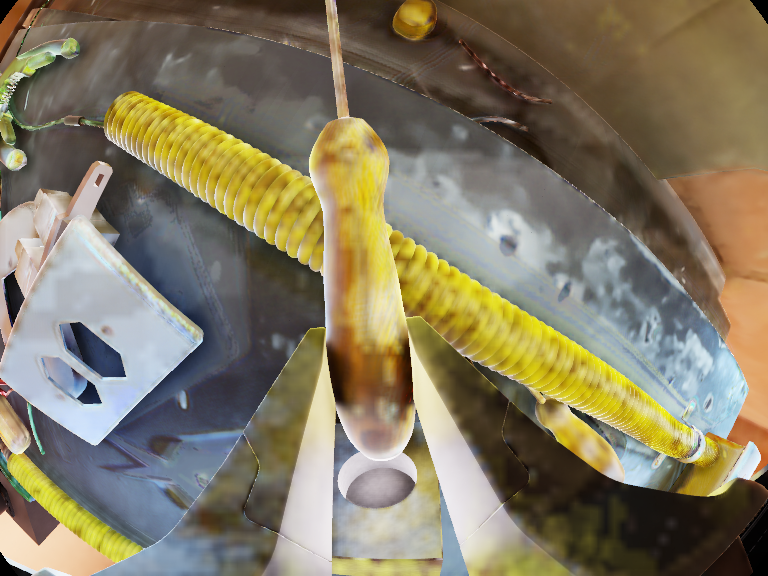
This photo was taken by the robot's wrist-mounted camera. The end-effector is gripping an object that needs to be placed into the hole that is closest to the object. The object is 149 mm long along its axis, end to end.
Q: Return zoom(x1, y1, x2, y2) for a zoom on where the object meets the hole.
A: zoom(150, 196, 530, 576)
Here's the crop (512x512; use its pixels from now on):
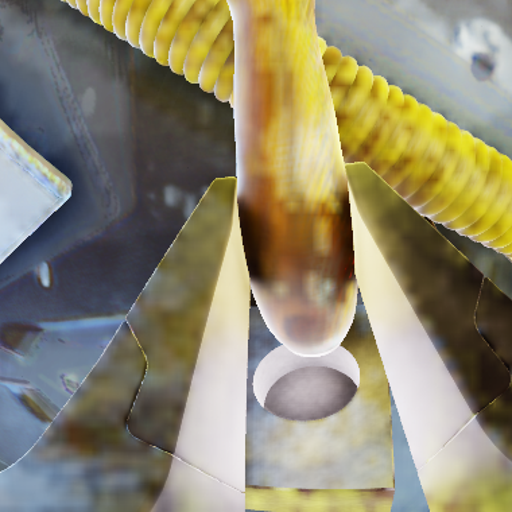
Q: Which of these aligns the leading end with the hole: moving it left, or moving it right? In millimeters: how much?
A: 3.8 mm left
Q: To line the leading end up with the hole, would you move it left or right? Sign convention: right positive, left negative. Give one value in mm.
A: -3.8
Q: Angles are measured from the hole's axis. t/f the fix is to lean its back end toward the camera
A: true
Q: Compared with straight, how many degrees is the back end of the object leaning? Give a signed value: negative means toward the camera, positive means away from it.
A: +5°
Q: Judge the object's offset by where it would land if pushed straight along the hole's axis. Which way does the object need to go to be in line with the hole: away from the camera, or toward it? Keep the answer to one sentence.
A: It needs to go toward the camera.
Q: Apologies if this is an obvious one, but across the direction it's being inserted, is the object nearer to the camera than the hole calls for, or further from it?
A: further
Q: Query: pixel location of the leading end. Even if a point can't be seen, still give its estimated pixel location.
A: (315,339)
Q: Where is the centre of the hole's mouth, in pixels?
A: (305,378)
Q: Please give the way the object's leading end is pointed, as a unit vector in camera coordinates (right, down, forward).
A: [0.11, 0.92, 0.37]
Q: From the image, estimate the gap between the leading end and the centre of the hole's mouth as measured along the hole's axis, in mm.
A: 1.8
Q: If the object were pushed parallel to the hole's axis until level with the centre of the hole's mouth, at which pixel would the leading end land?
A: (316,343)
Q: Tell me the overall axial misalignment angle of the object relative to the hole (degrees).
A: 5
